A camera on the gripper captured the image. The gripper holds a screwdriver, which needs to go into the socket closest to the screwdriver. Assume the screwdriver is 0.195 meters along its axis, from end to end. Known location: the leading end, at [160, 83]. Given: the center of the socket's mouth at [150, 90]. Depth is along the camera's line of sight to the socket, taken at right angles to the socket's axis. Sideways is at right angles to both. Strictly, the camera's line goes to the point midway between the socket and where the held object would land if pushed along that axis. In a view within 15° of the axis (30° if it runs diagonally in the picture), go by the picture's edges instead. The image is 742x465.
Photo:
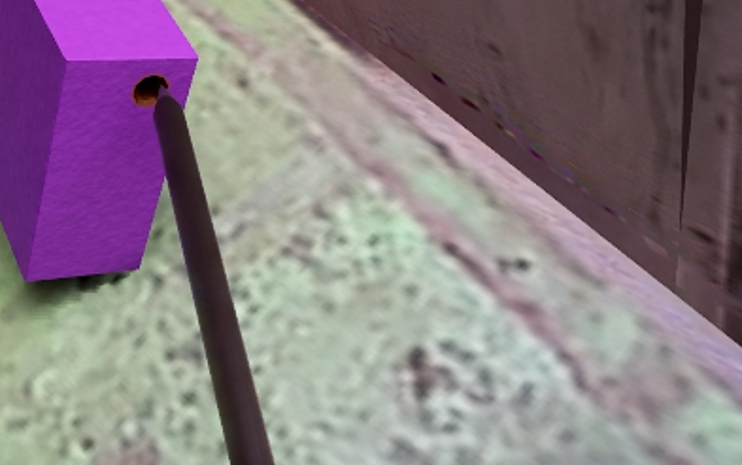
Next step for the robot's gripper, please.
Tilt the screwdriver's back end 11° right and 8° farther from the camera, pivoting on its leading end. Move the screwdriver 2.4 mm left and 3.6 mm farther from the camera. Then guide it straight in.
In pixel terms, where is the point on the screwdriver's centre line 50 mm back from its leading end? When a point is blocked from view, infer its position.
[203, 261]
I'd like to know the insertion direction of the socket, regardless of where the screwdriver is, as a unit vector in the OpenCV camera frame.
[-0.37, -0.68, 0.63]
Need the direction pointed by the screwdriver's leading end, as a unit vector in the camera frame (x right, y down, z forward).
[-0.15, -0.69, 0.71]
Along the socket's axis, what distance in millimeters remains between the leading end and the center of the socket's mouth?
3.7 mm
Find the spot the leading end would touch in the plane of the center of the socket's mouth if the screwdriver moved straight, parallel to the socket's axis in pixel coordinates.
[154, 72]
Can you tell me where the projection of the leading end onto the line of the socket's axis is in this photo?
[157, 101]
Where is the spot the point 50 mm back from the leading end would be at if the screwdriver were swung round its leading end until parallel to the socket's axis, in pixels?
[268, 259]
